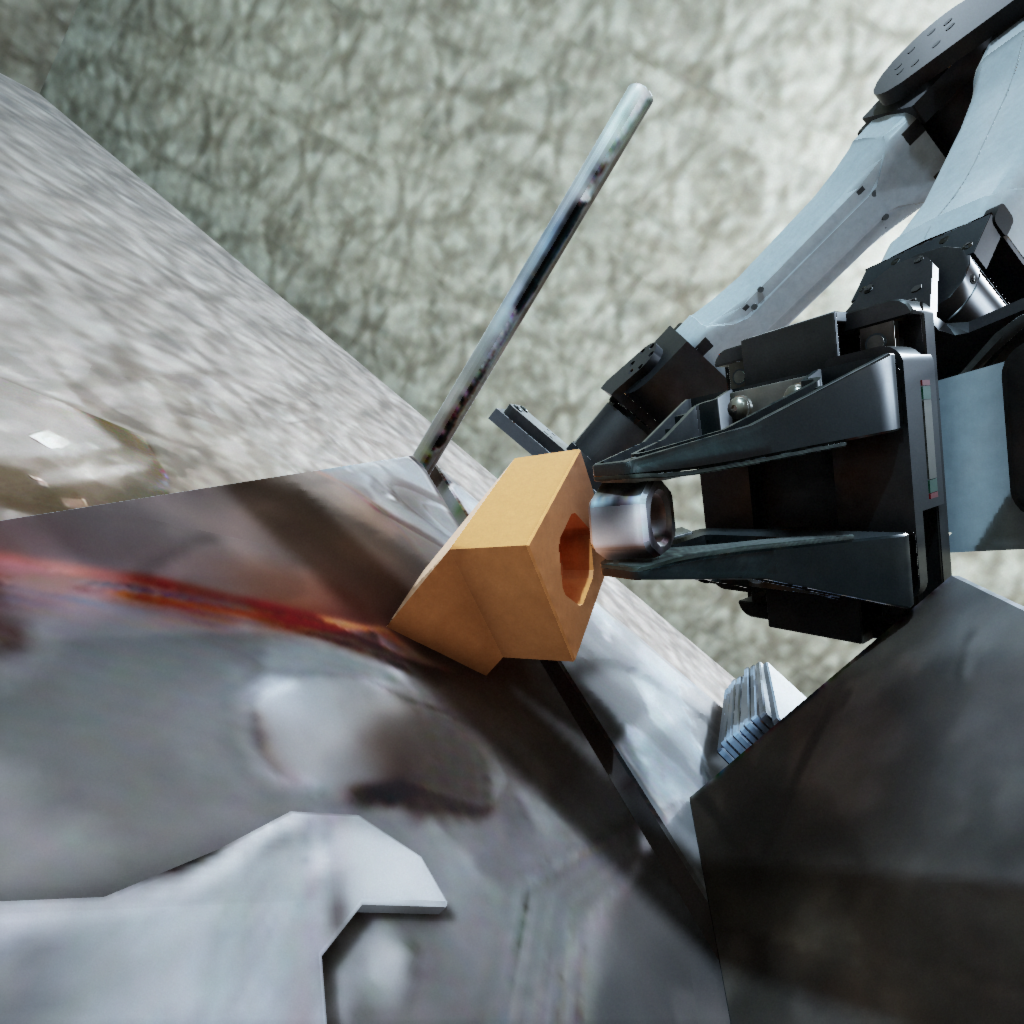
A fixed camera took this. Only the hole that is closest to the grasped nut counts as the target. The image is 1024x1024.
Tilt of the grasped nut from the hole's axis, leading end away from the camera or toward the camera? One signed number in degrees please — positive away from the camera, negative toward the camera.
7
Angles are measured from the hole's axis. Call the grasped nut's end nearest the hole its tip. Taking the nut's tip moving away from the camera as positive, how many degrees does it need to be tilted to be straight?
-7°
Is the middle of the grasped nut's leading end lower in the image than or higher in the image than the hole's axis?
higher
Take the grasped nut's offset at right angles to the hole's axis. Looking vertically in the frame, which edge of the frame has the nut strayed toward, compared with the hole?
The top edge
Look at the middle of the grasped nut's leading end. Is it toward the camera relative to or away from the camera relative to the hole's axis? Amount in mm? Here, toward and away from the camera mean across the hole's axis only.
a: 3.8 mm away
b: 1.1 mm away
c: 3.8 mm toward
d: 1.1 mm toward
a
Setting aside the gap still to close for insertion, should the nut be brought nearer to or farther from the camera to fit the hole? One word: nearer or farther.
nearer
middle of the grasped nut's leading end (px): (605, 520)
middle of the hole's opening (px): (577, 559)
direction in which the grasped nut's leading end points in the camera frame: [-0.80, 0.07, 0.59]
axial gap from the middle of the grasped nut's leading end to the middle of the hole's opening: 7.3 mm
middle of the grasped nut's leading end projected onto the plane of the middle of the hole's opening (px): (580, 522)
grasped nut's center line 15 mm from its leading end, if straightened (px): (661, 516)
